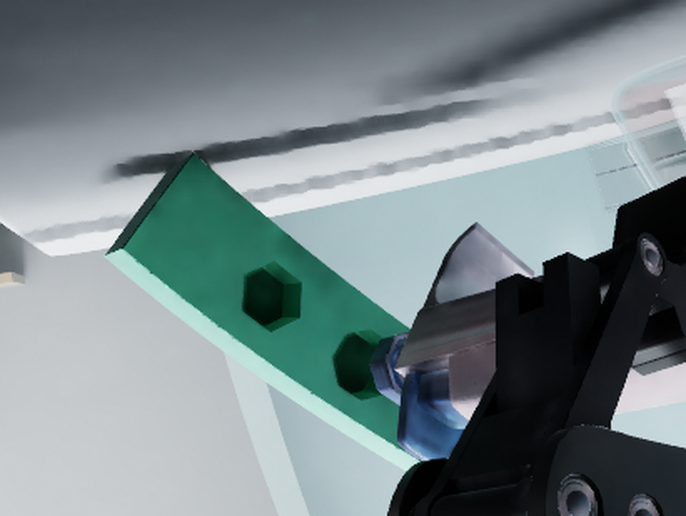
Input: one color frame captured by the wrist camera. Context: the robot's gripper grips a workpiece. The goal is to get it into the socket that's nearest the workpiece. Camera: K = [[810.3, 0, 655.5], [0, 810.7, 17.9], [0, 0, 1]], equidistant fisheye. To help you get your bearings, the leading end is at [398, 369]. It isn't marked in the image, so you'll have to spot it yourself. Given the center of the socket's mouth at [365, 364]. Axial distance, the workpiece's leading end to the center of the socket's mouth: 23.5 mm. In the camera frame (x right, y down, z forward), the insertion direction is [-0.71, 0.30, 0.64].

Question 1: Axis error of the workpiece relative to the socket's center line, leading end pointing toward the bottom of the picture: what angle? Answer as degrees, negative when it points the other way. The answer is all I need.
9
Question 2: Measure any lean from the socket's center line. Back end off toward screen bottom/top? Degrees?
Toward screen top, 9°
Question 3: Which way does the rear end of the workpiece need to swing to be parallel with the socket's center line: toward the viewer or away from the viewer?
toward
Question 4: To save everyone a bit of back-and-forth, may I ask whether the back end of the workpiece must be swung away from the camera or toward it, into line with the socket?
Toward
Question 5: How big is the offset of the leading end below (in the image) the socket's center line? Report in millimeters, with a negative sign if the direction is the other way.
0
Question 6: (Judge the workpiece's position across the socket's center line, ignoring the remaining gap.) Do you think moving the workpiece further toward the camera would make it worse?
Yes
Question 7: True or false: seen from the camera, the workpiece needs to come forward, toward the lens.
False
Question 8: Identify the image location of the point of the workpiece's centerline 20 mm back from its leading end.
[448, 360]
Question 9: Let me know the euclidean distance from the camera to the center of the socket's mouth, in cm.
23.2 cm
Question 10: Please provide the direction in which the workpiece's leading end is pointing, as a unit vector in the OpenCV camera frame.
[-0.79, 0.40, 0.46]
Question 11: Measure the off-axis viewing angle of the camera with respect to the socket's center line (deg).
25
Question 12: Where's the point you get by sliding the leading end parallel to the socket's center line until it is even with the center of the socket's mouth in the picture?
[359, 365]
